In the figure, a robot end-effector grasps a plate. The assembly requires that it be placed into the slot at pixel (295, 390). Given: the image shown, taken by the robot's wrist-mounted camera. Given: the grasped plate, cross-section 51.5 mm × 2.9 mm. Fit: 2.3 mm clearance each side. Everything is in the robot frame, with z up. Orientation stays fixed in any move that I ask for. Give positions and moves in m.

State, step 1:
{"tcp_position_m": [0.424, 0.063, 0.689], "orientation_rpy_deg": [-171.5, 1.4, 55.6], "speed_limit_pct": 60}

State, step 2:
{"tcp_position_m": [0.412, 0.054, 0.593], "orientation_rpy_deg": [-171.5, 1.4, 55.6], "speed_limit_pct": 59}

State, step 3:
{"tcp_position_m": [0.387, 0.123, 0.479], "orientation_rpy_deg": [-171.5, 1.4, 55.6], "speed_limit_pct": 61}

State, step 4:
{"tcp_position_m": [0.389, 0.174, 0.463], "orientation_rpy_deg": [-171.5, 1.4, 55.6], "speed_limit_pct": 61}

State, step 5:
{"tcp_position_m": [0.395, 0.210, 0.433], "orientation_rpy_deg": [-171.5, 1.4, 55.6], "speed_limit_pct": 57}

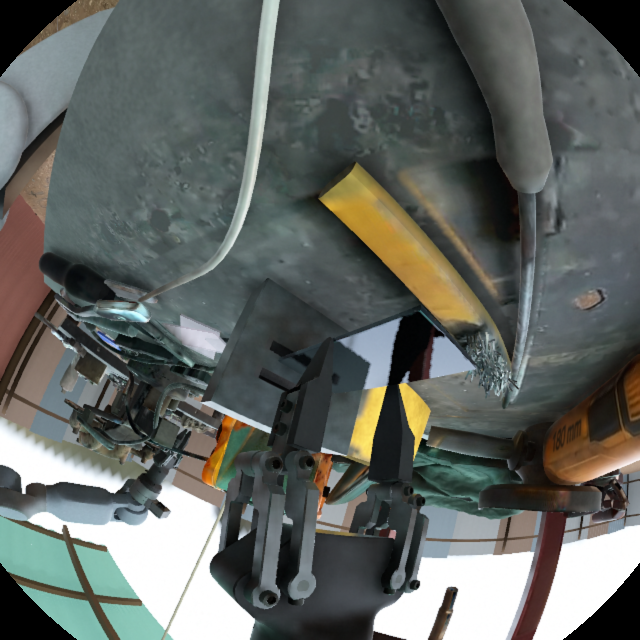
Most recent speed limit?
57%
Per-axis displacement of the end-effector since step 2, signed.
[-0.017, 0.156, -0.160]
